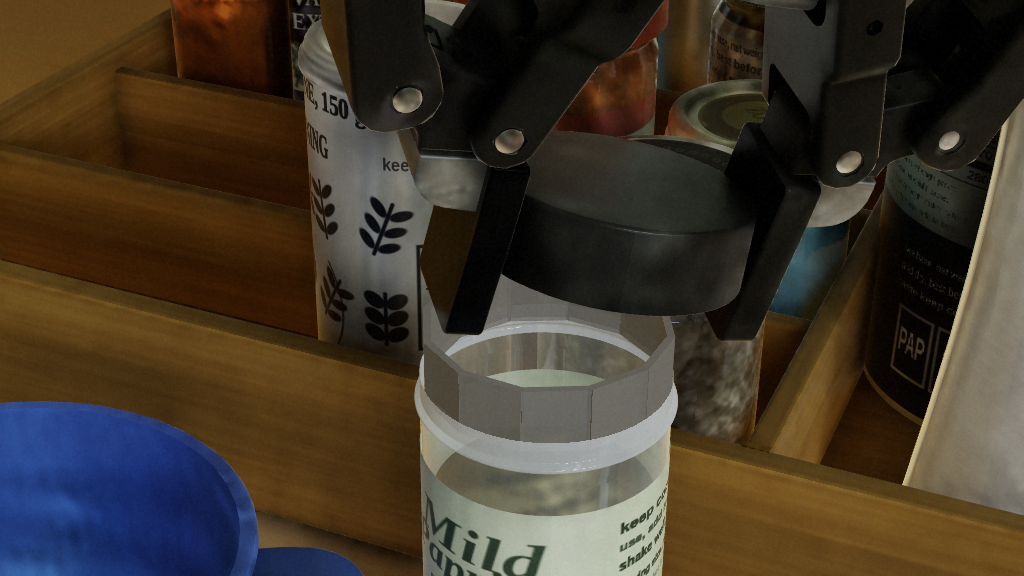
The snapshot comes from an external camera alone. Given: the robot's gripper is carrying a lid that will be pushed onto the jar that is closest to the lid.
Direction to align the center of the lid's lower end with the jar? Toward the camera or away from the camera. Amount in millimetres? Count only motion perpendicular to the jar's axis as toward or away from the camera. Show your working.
Lower end at (603, 256), jar at (547, 322)
Gap along the axis ≈ 5.4 mm
Pushed straight on, it lands at (602, 281)
Its miss has a component of 41.8 px away from the camera
Scale that way ≈ 2.81 px/mm
Offset = 41.8 / 2.81 = 14.9 mm
So: Toward, 14.9 mm

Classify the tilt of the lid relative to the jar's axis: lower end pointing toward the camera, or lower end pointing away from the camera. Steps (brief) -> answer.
If it were straight, the lid would be seen about 61° from end-on
It's seen about 69° from end-on
Its tail end leans 69 - 61 = 8° away from the camera, so its lower end points toward the camera
So: Toward

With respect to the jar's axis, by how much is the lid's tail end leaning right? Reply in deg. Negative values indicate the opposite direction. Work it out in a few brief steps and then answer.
Lower end at (603, 256)
10 mm back along its center line: (614, 205)
If it were straight, that would be at (605, 207)
The difference has a component of 9.0 px right
At about 5.55 px/mm, that's 9.0 / 5.55 = 1.6 mm
Its tail end leans asin(1.6 / 10) = 9° that way, so its lower end points left
So: 9
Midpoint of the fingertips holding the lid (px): (585, 316)
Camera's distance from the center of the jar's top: 29.0 cm
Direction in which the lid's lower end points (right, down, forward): [-0.17, 0.91, 0.38]
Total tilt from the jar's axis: 12°
